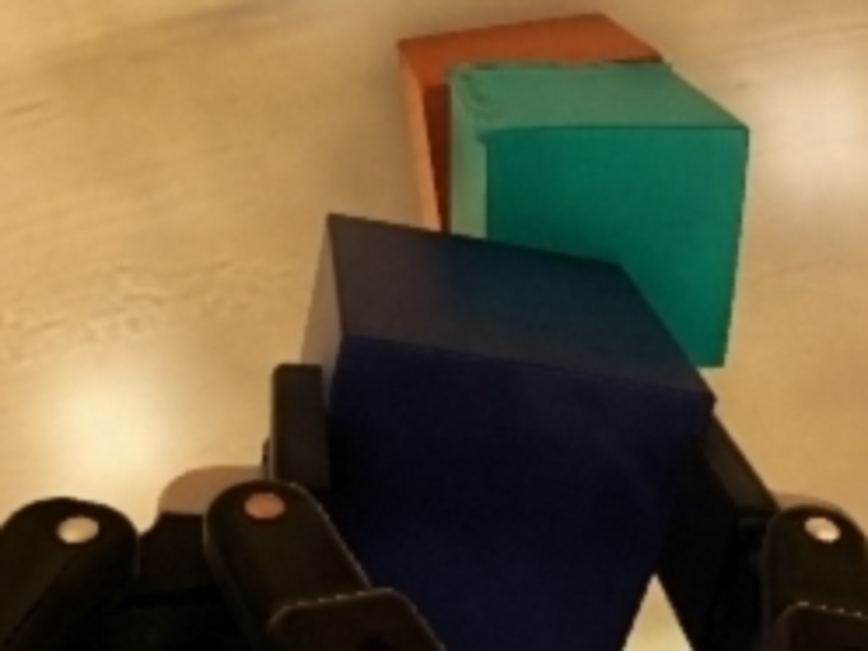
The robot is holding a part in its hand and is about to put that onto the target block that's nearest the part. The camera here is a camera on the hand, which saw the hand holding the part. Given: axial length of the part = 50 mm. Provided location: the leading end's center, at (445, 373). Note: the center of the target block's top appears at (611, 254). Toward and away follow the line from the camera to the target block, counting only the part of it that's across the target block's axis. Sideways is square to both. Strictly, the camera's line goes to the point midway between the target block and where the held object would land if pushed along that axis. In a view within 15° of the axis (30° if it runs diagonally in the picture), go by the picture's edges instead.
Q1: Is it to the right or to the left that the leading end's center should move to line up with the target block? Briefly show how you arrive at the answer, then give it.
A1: Leading end at (445, 373), target block at (611, 254)
Gap along the axis ≈ 1.9 mm
Pushed straight on, it lands at (444, 368)
Its miss has a component of 199.1 px to the left
Scale that way ≈ 5.93 px/mm
Offset = 199.1 / 5.93 = 33.6 mm
Answer: right
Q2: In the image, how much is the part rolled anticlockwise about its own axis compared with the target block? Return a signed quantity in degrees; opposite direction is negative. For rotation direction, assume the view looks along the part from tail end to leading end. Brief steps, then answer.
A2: Across its leading end, its midline runs from (301, 350) to (583, 395)
Matched to the target block, that would run from (299, 379) to (588, 367)
So it's rolled about 12° clockwise
Answer: -12
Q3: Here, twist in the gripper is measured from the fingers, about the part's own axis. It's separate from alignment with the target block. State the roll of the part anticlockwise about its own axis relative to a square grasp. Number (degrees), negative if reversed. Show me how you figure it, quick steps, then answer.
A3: Across its leading end, its midline runs from (301, 350) to (583, 395)
Square in the fingers, that would run from (299, 365) to (586, 381)
So it's rolled about 6° clockwise
Answer: -6
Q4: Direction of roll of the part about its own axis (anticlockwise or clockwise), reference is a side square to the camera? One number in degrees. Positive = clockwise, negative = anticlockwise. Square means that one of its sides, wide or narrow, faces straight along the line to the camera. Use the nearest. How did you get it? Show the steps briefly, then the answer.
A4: Across its leading end, its midline runs from (301, 350) to (583, 395)
Square to the camera, that would run from (305, 412) to (586, 334)
So it's rolled about 27° clockwise
Answer: 27
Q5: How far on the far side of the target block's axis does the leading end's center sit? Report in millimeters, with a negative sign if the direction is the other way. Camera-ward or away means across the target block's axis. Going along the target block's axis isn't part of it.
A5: 6.6
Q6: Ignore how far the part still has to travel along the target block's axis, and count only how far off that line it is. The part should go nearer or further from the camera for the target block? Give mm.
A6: Nearer, 6.6 mm.
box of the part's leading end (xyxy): [277, 210, 621, 515]
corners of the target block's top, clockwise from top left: (476, 126), (752, 124), (727, 370), (473, 380)
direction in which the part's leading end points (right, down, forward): [0.02, -0.47, 0.88]
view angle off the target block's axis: 26°
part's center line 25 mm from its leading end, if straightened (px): (465, 448)
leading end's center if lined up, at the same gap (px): (614, 259)
